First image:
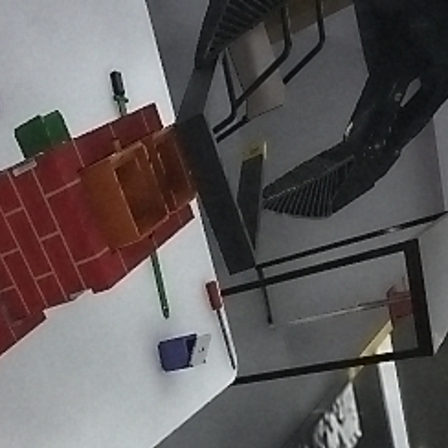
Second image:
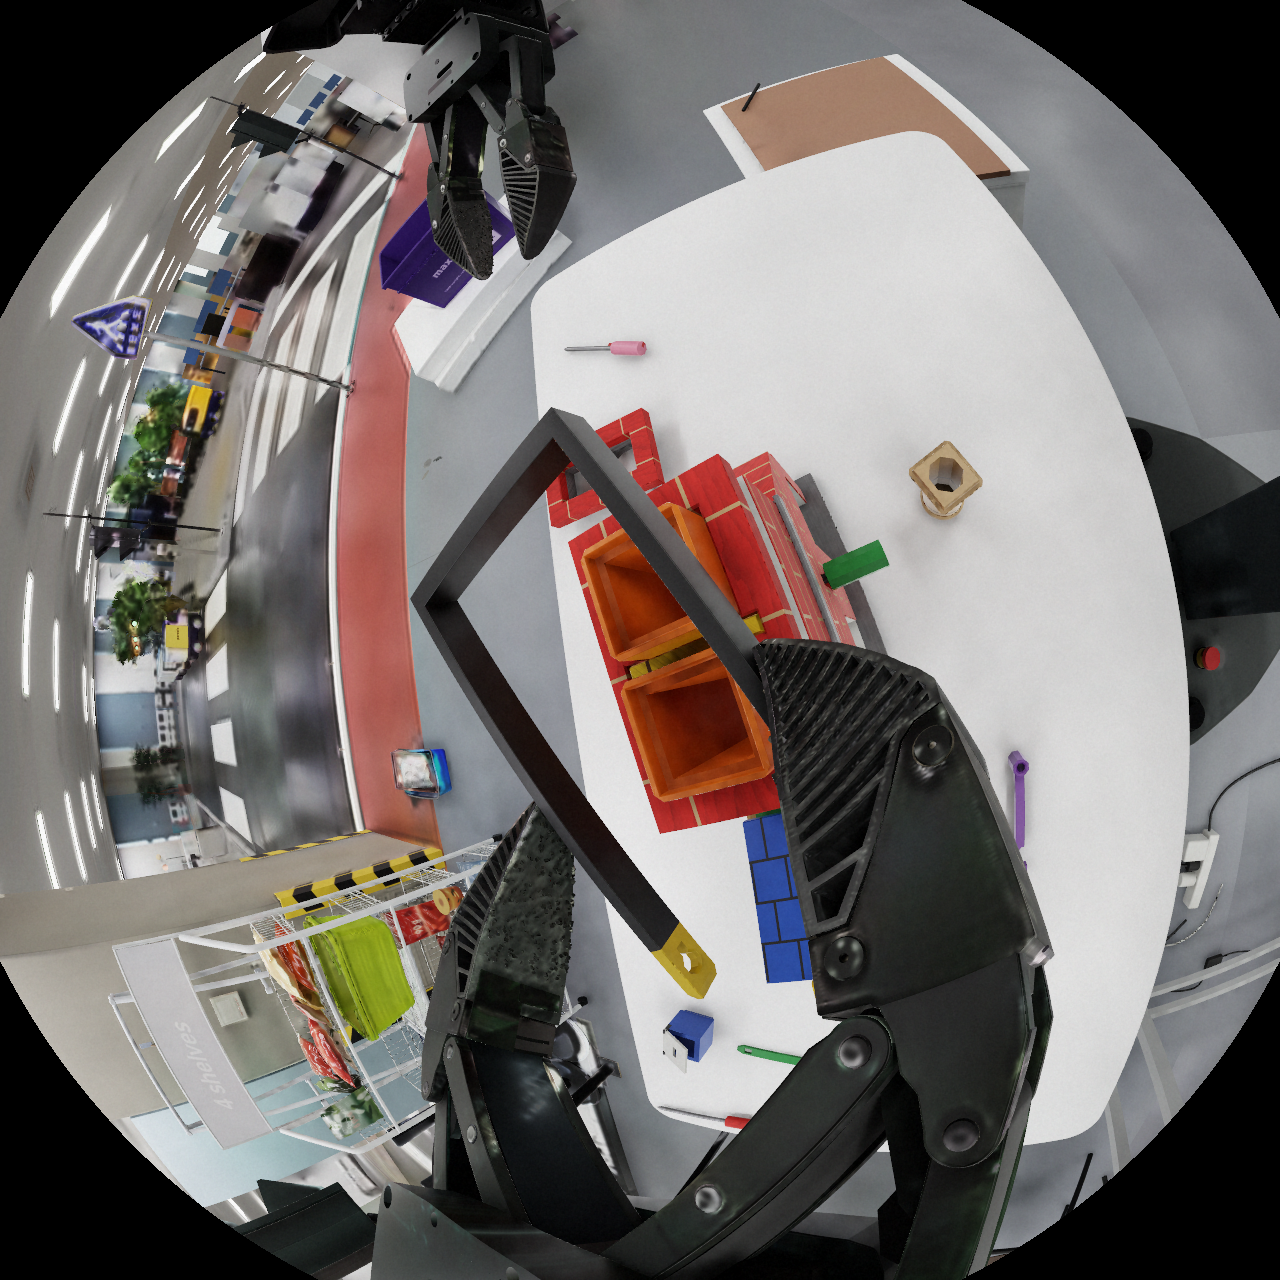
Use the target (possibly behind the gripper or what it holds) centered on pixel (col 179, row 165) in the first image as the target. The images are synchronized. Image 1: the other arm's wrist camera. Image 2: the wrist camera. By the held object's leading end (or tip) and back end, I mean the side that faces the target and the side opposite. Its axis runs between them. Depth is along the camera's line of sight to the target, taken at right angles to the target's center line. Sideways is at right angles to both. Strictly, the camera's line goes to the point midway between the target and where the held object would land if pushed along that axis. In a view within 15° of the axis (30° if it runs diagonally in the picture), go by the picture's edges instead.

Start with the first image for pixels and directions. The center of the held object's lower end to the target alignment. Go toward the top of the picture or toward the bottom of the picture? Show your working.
Leading end at (217, 143), target at (179, 165)
Gap along the axis ≈ 25.7 mm
Pushed straight on, it lands at (177, 160)
Its miss has a component of 4.8 px toward the top of the picture
Scale that way ≈ 1.88 px/mm
Offset = 4.8 / 1.88 = 2.6 mm
Answer: Down
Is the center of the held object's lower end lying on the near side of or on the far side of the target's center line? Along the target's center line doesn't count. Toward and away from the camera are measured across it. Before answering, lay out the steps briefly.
The first image: leading end at (217, 143), target at (179, 165)
The second image: leading end at (656, 738), target at (690, 728)
Let g be the gap along the axis, d the offset away from the first image's camera, and s the offset downward in the first image
s ≈ -2.6 mm
In the first image it looks 22.9 mm out along the axis: 0.9 g + 0.43 d = 22.9
In the second image it looks -0.5 mm across the axis (down is positive): 0.99 d - 0.1 s = -0.5
Solving: g = 25.8 mm, d = -0.8 mm
Answer: Near side
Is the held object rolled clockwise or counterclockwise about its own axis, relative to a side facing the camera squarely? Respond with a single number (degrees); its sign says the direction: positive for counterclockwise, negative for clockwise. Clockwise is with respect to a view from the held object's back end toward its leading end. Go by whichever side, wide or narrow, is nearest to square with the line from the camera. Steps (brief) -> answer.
Across its leading end, its midline runs from (192, 70) to (239, 206)
Square to the camera, that would run from (195, 67) to (236, 212)
So it's rolled about 17° counterclockwise
Answer: 17
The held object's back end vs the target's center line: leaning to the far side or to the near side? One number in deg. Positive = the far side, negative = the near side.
11
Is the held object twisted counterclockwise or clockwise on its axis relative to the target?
Counterclockwise
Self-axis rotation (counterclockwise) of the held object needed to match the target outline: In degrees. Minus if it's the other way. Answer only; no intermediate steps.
-13
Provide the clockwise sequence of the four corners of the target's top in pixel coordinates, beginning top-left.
(150, 135), (180, 119), (204, 191), (177, 212)
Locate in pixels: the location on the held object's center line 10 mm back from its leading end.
(234, 135)
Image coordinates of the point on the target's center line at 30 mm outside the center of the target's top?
(226, 144)
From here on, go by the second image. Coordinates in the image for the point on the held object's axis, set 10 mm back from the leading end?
(638, 752)
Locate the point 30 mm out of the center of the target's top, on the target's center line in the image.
(640, 745)
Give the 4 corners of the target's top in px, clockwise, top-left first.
(616, 684), (728, 638), (774, 776), (655, 805)
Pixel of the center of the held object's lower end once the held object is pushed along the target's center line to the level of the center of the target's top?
(697, 723)
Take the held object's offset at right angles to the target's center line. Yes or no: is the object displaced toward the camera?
Yes
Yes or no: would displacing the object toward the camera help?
No
